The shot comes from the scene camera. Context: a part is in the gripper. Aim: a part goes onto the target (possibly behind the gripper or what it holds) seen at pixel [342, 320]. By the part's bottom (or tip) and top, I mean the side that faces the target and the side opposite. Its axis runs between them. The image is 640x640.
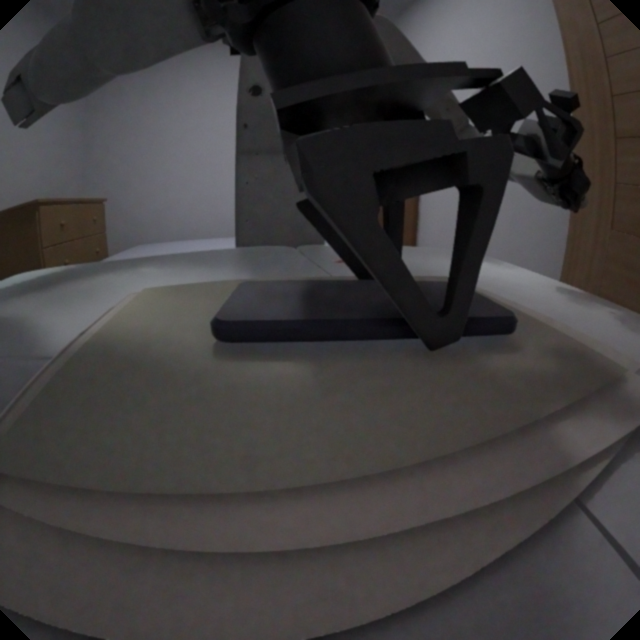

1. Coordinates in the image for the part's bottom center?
[367, 313]
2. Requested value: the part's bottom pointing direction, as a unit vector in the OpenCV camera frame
[-0.01, 0.94, 0.35]
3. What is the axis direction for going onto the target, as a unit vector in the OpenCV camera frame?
[-0.03, 0.93, 0.36]
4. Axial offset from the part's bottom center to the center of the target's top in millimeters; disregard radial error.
3 mm
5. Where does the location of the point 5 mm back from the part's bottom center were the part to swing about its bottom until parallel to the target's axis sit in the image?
[368, 303]
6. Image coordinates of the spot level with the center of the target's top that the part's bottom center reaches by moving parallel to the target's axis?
[367, 319]
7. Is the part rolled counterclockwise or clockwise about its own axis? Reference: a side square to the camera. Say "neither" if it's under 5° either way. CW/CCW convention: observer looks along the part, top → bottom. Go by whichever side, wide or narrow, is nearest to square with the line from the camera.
counterclockwise
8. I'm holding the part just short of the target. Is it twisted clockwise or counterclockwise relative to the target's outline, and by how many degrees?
Clockwise, 8 degrees.
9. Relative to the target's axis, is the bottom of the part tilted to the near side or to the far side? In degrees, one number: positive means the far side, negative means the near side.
-1
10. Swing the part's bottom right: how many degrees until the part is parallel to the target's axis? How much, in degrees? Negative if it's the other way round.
-1
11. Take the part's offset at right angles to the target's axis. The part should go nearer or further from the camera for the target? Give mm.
Nearer, 4 mm.
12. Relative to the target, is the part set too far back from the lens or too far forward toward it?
Too far back from the lens, 4 mm.
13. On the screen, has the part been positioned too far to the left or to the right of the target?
It has been positioned too far to the right.
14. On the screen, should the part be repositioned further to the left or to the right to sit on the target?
It should be repositioned further to the left.
